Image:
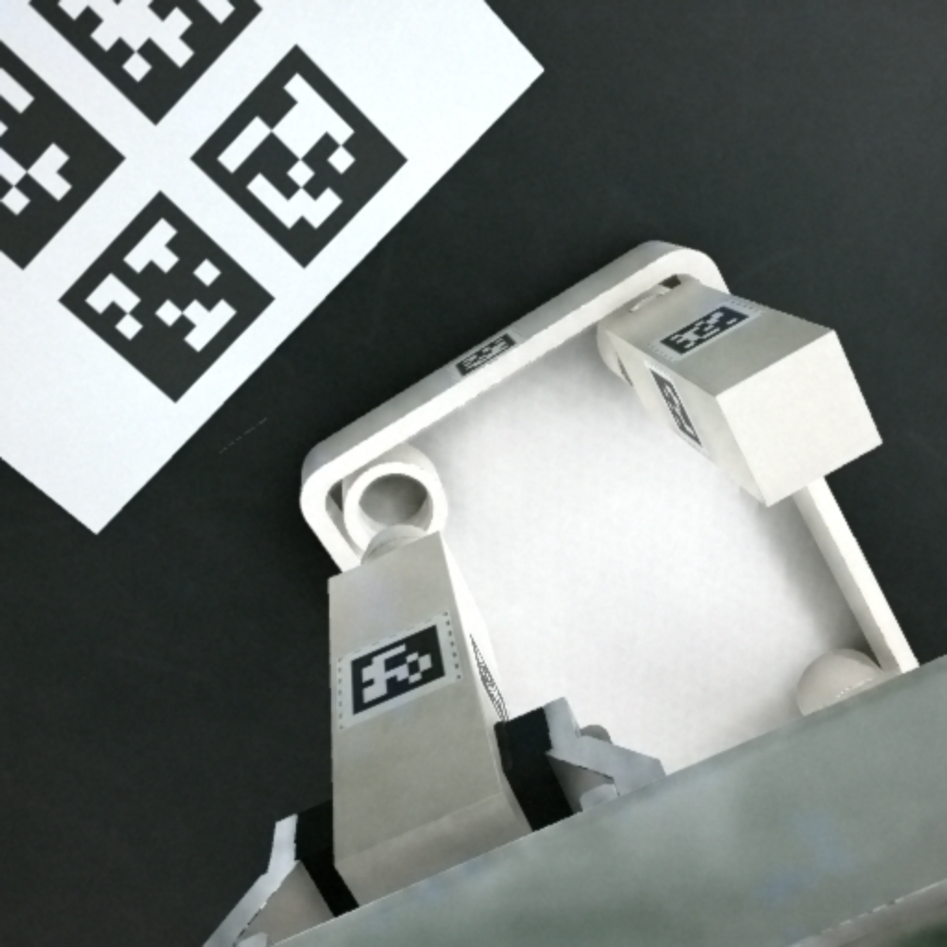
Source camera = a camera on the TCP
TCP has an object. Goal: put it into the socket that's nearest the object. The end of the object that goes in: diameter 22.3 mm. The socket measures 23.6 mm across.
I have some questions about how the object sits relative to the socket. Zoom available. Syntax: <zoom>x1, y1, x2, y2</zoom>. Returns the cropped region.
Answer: <zoom>210, 380, 620, 790</zoom>
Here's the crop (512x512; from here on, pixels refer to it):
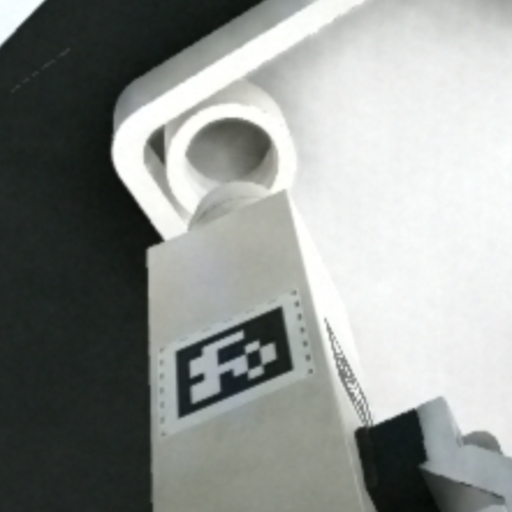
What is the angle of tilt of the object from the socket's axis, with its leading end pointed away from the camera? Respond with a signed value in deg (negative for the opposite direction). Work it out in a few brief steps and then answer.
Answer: If it were straight, the object would be seen about 21° from end-on
It's seen about 27° from end-on
Its rear end leans 27 - 21 = 6° away from the camera, so its leading end points toward the camera
Answer: -6
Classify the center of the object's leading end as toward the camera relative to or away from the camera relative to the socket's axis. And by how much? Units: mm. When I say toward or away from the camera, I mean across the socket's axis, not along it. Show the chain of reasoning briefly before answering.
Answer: Leading end at (238, 220), socket at (231, 164)
Gap along the axis ≈ 47.0 mm
Pushed straight in, it lands at (225, 154)
Its miss has a component of 10.1 px toward the camera
Scale that way ≈ 3.76 px/mm
Offset = 10.1 / 3.76 = 2.7 mm
Answer: Toward, 2.7 mm
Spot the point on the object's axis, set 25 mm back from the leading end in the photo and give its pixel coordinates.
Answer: (247, 276)
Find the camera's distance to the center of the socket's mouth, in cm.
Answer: 34.2 cm
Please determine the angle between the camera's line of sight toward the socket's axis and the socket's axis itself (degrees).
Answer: 19°
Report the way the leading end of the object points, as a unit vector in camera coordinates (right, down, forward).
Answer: [-0.13, -0.38, 0.92]
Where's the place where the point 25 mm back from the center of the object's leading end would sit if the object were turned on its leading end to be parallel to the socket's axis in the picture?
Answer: (246, 264)
